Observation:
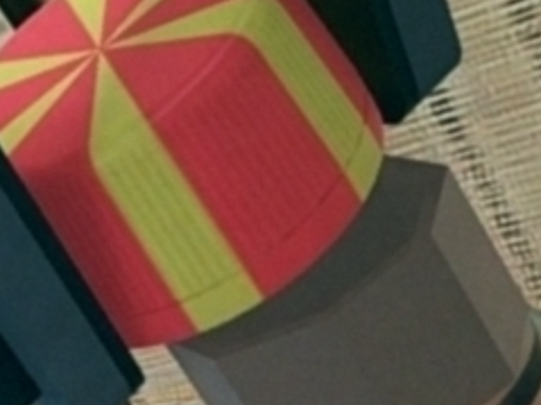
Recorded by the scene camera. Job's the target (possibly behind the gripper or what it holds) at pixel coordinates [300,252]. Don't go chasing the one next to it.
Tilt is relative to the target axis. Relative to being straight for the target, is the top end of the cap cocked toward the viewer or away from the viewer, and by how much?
Toward the viewer, 10.5°
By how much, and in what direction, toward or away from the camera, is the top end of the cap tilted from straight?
10.5° toward the camera
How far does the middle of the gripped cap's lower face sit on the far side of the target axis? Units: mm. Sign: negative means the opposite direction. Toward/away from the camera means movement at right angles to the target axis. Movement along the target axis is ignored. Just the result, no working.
6
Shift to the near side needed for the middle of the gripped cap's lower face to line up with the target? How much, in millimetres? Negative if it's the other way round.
6
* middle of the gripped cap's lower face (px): (206,211)
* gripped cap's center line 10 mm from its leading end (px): (148,124)
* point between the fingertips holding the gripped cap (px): (174,168)
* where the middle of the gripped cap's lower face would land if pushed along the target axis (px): (236,258)
